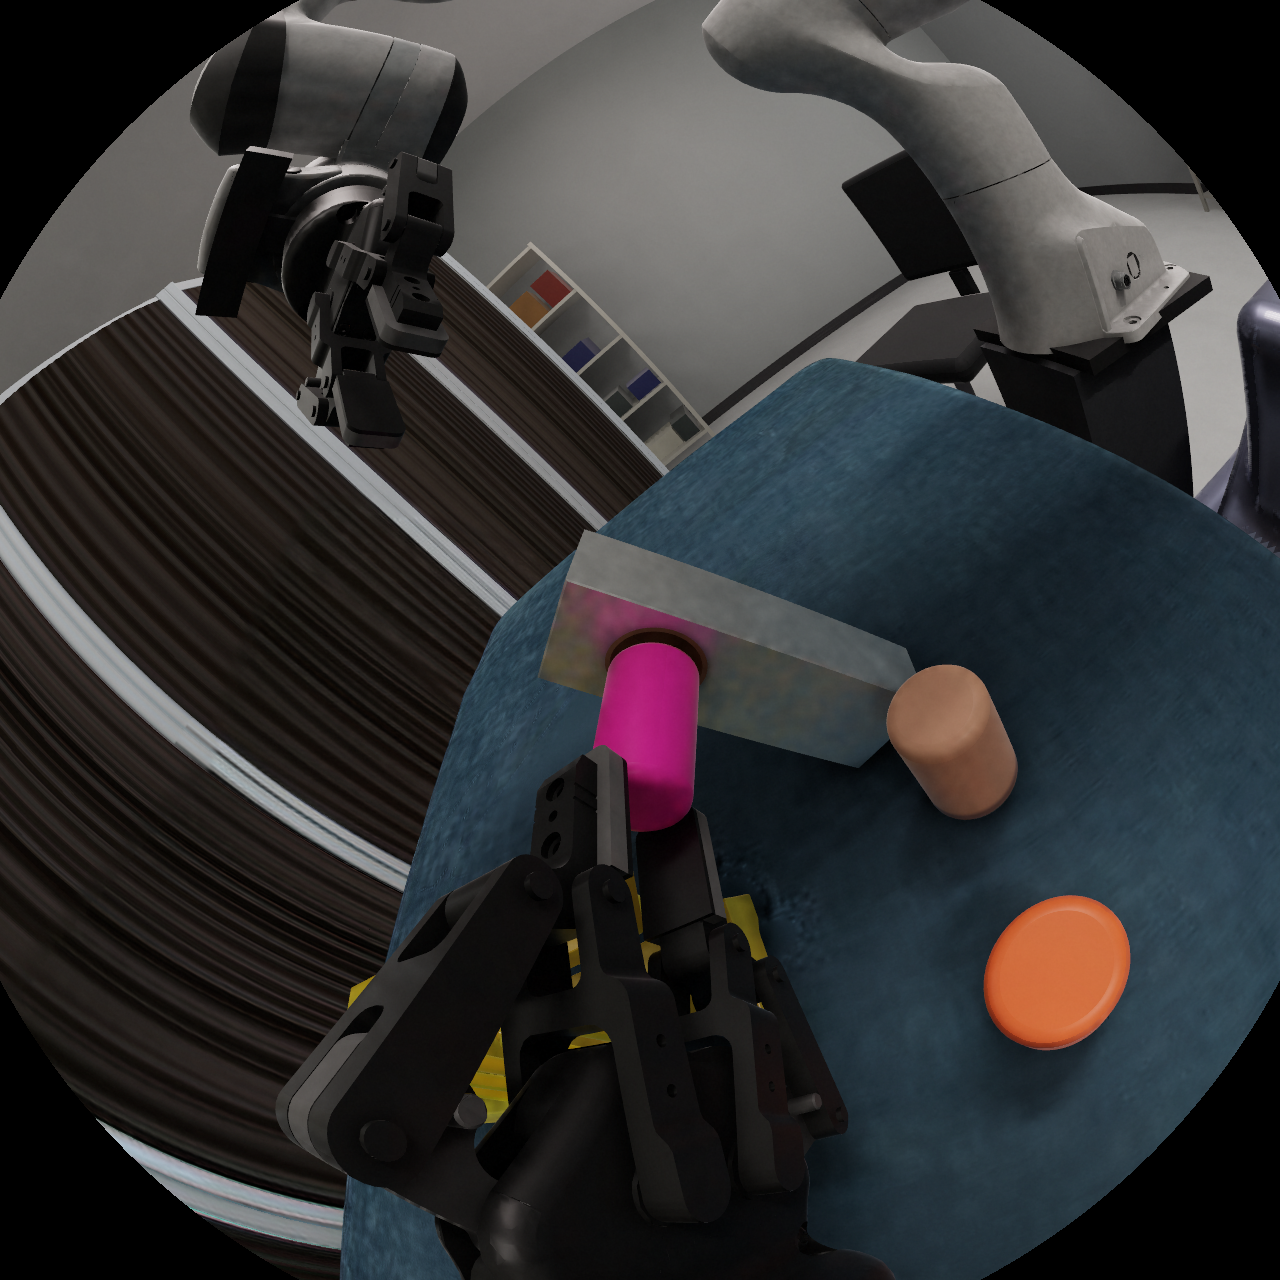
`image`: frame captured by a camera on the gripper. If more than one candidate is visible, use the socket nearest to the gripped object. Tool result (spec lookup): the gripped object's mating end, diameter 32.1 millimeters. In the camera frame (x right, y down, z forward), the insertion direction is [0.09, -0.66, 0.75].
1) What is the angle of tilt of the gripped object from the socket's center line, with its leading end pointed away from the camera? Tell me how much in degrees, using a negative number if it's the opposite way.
+4
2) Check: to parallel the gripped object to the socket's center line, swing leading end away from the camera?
No
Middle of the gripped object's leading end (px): [653, 678]
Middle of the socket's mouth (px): [655, 666]
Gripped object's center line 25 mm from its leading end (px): [649, 731]
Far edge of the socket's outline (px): [652, 697]
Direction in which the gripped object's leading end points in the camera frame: [0.06, -0.60, 0.80]
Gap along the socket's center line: 7.6 mm
